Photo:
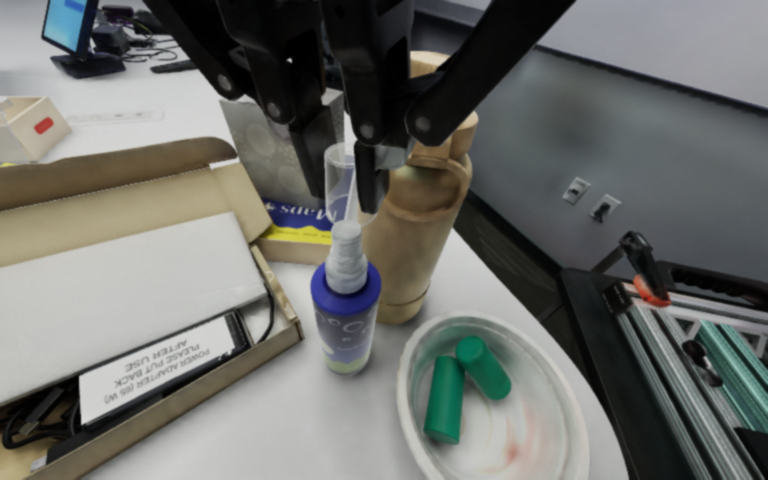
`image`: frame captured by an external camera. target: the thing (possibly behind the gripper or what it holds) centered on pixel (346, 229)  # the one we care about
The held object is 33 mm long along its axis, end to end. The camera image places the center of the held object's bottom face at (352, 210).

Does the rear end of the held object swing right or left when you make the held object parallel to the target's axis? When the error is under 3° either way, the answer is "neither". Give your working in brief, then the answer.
Leading end at (352, 210)
30 mm back along its center line: (348, 159)
If it were straight, that would be at (353, 159)
The difference has a component of 4.3 px left
At about 2.24 px/mm, that's 4.3 / 2.24 = 1.9 mm
Its rear end leans asin(1.9 / 30) = 4° that way, so its leading end points right
So: right
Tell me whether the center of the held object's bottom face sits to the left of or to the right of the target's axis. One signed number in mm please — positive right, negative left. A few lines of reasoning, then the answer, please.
Leading end at (352, 210), target at (346, 229)
Gap along the axis ≈ 14.0 mm
Pushed straight on, it lands at (351, 229)
Its miss has a component of 4.7 px right
Scale that way ≈ 1.76 px/mm
Offset = 4.7 / 1.76 = 2.7 mm
So: 2.7
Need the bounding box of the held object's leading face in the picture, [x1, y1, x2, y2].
[325, 194, 377, 228]
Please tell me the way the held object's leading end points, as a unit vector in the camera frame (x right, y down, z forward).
[-0.05, 0.68, 0.73]
